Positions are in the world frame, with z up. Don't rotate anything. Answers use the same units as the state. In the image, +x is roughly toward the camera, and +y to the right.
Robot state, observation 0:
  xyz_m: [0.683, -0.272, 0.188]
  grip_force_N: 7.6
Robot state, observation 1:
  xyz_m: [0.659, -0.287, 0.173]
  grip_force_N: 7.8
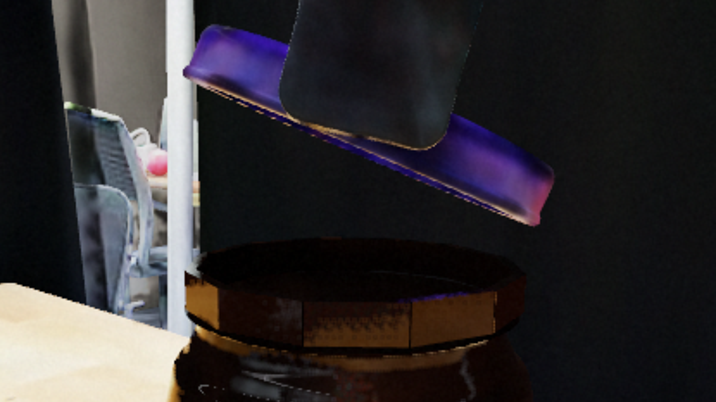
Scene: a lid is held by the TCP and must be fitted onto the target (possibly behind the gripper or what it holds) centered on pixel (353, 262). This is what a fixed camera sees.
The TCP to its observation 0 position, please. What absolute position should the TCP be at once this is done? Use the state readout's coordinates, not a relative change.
[0.683, -0.272, 0.188]
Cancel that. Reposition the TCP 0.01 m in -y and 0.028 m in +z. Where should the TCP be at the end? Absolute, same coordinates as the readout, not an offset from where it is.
[0.659, -0.297, 0.201]
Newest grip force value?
7.8 N
